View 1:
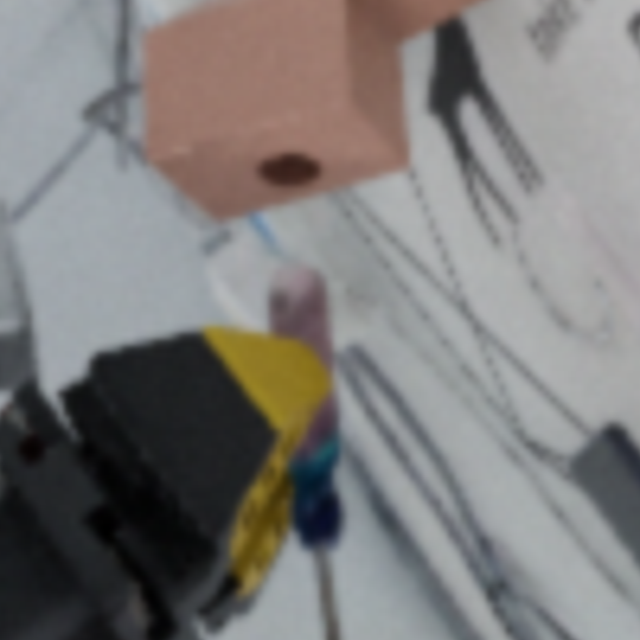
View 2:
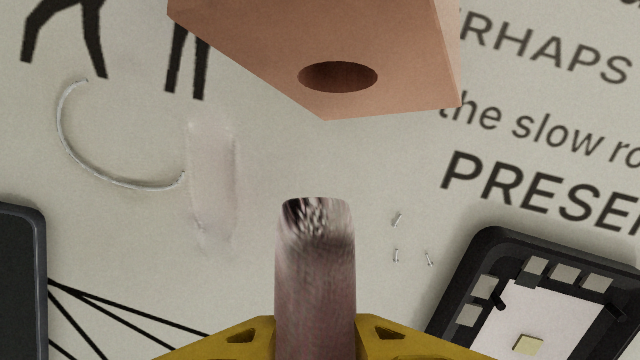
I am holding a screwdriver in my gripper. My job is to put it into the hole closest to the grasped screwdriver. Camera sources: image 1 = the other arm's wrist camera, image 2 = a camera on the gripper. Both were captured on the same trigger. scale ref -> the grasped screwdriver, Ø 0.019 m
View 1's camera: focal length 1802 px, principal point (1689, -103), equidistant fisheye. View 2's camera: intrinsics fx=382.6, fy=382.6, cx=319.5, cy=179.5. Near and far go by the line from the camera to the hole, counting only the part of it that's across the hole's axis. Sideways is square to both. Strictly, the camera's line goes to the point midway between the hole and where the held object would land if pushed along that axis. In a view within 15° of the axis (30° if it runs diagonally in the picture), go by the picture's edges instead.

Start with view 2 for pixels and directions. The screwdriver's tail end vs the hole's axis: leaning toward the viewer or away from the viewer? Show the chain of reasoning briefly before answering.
If it were straight, the screwdriver would be seen about 85° from end-on
It's seen about 83° from end-on
Its tail end leans 85 - 83 = 2° toward the viewer, so its leading end points away from the viewer
Final answer: toward

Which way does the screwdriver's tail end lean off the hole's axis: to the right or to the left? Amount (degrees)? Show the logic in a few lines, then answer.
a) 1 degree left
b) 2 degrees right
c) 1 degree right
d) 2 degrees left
Leading end at (315, 197)
30 mm back along its center line: (315, 326)
If it were straight, that would be at (311, 325)
The difference has a component of 3.9 px to the right
At about 4.32 px/mm, that's 3.9 / 4.32 = 0.9 mm
Its tail end leans asin(0.9 / 30) = 2° that way, so its leading end points to the left
Final answer: b
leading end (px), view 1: (297, 272)
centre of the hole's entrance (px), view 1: (290, 170)
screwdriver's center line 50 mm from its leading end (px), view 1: (308, 434)
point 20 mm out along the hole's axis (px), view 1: (294, 232)
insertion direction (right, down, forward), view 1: [-0.41, -0.82, 0.41]
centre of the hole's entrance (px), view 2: (337, 78)
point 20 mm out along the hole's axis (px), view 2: (335, 155)
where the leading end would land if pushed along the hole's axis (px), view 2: (318, 77)
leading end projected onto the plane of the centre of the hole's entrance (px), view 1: (289, 178)

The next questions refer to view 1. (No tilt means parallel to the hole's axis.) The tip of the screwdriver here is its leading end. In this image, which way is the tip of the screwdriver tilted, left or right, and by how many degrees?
Right, 3 degrees

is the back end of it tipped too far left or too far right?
left
